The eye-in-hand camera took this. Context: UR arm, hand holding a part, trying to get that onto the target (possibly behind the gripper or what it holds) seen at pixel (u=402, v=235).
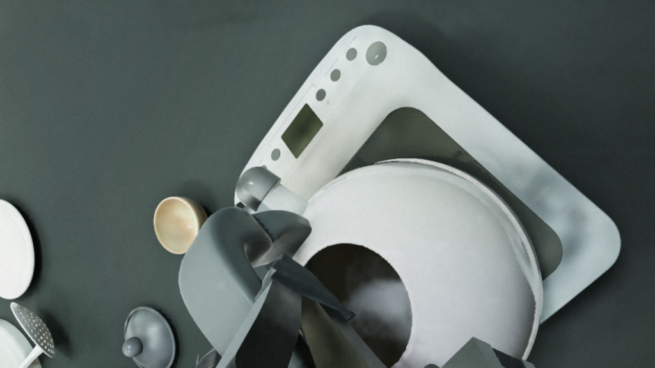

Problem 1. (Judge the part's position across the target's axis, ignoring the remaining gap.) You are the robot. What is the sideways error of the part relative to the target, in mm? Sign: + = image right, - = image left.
+8.9 mm
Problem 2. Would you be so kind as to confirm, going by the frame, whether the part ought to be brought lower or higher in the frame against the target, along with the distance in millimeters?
Higher, 20.1 mm
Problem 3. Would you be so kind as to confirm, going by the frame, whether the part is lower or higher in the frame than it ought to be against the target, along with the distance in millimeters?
Lower, 20.1 mm
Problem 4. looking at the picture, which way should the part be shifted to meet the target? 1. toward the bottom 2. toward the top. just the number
2
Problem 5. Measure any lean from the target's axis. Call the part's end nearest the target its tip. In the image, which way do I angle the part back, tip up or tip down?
Tip up
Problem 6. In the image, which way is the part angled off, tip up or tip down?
Tip down
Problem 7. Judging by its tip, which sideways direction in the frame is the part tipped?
Right
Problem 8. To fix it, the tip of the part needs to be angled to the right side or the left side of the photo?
It needs to be angled to the left side.
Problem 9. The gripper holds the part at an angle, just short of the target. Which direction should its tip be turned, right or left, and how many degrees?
Left, 5 degrees
